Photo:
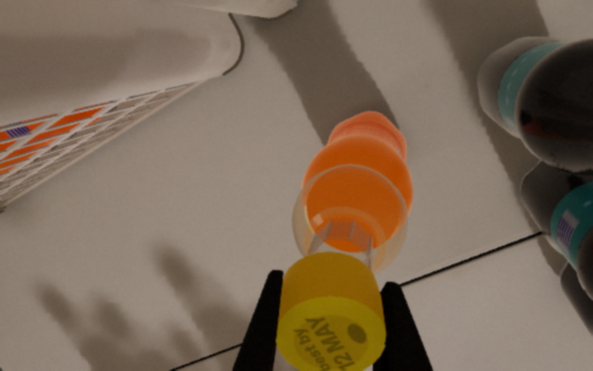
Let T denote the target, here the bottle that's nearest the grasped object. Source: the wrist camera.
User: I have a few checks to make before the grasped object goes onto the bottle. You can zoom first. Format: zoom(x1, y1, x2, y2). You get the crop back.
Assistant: zoom(220, 131, 460, 371)
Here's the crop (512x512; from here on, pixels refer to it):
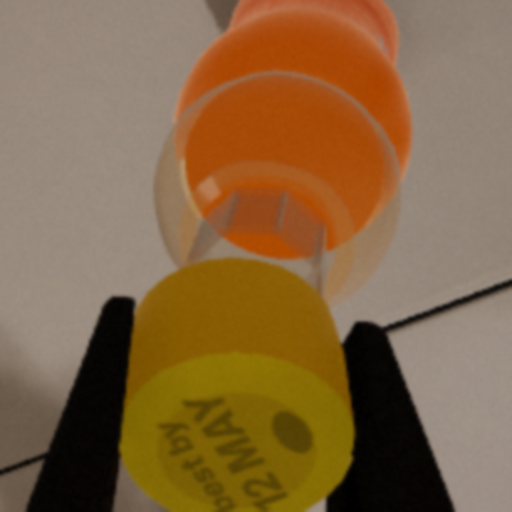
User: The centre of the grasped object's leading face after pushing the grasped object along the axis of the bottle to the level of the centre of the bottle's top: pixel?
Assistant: [254, 256]
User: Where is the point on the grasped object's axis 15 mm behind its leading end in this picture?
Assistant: [235, 427]
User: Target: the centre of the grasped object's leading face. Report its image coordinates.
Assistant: [232, 342]
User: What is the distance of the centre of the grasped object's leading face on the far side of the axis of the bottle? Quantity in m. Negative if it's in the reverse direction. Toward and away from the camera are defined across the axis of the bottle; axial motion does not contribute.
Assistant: -0.0054
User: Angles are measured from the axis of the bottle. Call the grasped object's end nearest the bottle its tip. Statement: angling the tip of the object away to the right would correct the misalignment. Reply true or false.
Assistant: true
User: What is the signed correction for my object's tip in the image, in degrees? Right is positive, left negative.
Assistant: 11°
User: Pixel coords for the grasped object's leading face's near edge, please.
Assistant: [255, 258]
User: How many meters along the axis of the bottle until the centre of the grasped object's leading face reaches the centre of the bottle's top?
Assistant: 0.0253 m
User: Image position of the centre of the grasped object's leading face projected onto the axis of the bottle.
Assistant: [232, 378]
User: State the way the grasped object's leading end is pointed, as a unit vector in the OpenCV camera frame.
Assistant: [0.04, -0.45, 0.89]
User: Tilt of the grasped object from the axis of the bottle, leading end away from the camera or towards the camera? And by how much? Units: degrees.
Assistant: Towards, 6°
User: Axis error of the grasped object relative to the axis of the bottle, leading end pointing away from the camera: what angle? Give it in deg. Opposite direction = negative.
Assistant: -6
